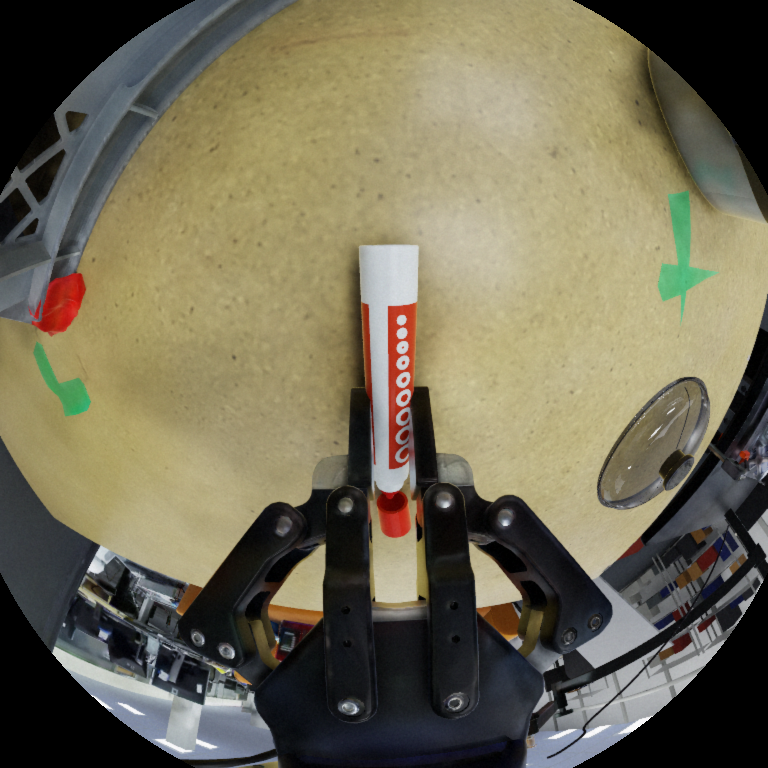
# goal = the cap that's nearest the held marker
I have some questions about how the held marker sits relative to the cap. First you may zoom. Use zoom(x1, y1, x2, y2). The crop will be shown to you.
zoom(340, 440, 460, 560)
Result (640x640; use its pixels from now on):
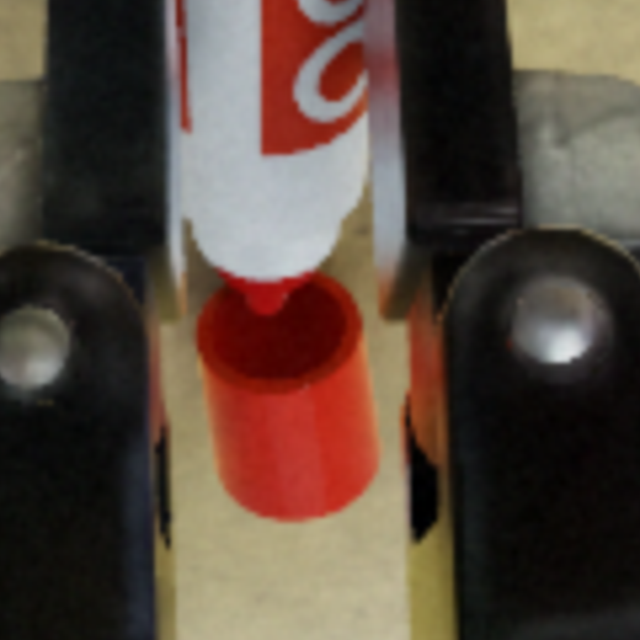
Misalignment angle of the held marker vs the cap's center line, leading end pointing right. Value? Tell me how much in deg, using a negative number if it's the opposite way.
-6
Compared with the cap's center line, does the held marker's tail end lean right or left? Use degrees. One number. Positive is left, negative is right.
-6
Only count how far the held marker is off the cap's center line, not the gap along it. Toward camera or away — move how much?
7.0 mm away from the camera.
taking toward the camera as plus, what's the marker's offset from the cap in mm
+7.0 mm
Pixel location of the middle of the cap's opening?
(278, 327)
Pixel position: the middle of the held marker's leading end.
(265, 301)
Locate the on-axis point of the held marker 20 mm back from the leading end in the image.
(265, 142)
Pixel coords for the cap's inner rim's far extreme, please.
(269, 276)
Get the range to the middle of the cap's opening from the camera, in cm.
15.7 cm
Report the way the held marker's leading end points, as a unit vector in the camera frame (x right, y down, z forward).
[0.01, 0.89, 0.47]
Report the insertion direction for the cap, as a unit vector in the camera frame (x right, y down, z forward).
[0.11, 0.87, 0.48]
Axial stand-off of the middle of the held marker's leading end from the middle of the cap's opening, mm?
12.8 mm
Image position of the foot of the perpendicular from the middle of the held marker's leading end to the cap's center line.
(264, 243)
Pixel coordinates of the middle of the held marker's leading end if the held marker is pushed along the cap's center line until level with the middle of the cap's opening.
(279, 383)
